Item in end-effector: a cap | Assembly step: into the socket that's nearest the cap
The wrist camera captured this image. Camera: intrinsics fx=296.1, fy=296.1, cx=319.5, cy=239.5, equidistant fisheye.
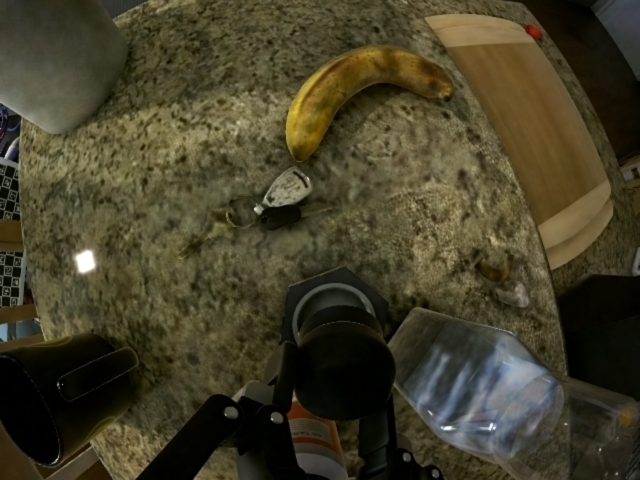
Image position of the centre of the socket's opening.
[334, 324]
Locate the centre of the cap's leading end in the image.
[340, 339]
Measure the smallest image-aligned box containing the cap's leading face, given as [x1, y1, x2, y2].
[298, 304, 382, 368]
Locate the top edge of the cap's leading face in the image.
[341, 304]
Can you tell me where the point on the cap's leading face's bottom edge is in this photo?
[339, 368]
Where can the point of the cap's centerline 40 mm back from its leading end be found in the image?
[343, 393]
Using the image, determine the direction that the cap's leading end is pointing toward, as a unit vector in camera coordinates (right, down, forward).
[0.03, -0.34, 0.94]
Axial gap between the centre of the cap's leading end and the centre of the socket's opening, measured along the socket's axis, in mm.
Unclear when looking along the axis: probably 21 to 41 mm. A look from the side would settle it.
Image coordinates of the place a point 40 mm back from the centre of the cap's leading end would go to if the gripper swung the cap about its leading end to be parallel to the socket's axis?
[352, 360]
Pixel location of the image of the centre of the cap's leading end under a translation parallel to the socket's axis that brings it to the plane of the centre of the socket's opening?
[335, 330]
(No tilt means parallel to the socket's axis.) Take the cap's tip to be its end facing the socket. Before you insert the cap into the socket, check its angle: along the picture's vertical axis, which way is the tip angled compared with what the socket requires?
Up
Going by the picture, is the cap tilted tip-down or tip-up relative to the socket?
tip-up
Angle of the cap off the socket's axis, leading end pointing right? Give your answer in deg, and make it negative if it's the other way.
4.8
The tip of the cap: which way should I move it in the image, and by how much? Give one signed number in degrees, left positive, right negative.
4.8°
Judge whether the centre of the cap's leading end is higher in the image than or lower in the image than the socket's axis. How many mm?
lower, 3.9 mm
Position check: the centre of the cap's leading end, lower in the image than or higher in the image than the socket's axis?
lower
